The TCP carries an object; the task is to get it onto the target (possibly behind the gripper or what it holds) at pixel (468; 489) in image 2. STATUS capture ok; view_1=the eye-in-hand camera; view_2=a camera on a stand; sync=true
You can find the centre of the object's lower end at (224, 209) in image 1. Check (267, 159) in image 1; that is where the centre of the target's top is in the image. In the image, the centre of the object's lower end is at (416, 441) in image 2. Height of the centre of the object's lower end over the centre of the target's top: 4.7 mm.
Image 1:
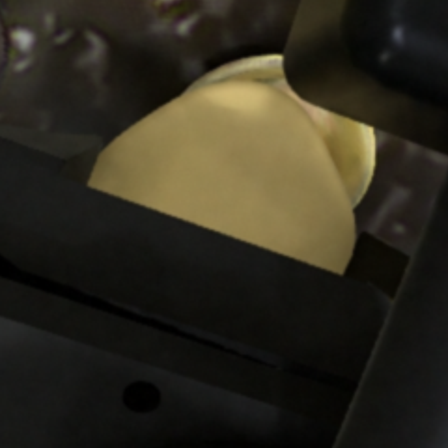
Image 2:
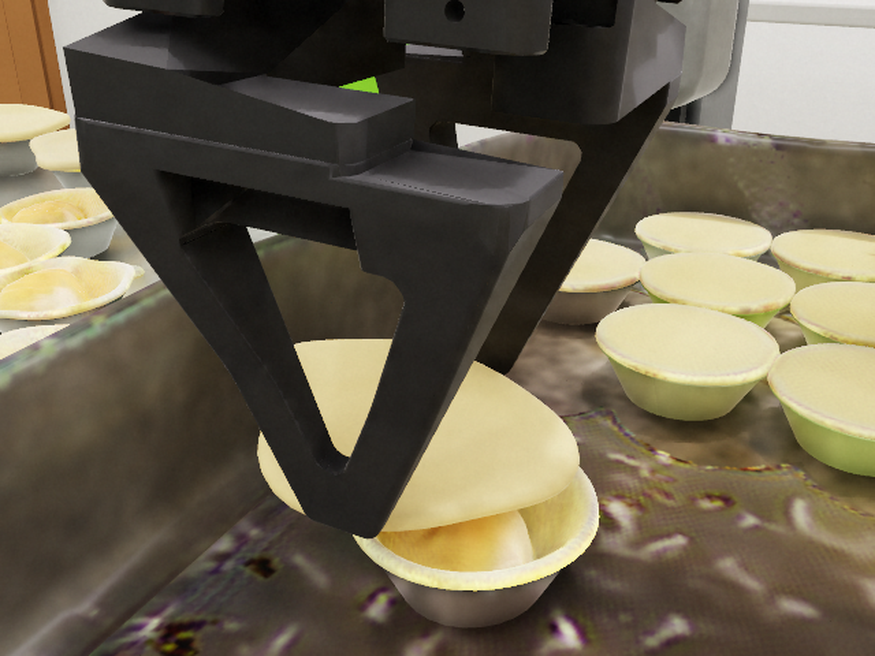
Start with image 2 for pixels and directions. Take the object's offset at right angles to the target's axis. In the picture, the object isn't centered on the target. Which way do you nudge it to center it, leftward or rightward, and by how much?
Rightward, 11 mm

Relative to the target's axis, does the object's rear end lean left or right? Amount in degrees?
3° right

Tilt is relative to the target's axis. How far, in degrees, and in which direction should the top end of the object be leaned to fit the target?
3° to the left

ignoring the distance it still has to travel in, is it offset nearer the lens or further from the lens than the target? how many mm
further from the lens, 11 mm

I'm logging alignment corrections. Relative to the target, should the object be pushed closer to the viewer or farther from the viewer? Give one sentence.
It should be pushed closer to the viewer.

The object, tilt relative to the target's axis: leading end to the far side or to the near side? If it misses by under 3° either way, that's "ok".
ok

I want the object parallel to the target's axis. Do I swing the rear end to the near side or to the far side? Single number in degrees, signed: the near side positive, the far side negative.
-1
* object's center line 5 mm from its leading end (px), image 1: (223, 219)
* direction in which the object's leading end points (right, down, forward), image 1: [0.01, -0.29, 0.96]
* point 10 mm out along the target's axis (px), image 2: (469, 449)
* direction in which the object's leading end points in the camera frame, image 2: [-0.05, 0.90, 0.43]
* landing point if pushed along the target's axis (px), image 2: (416, 459)
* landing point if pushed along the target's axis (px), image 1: (224, 199)
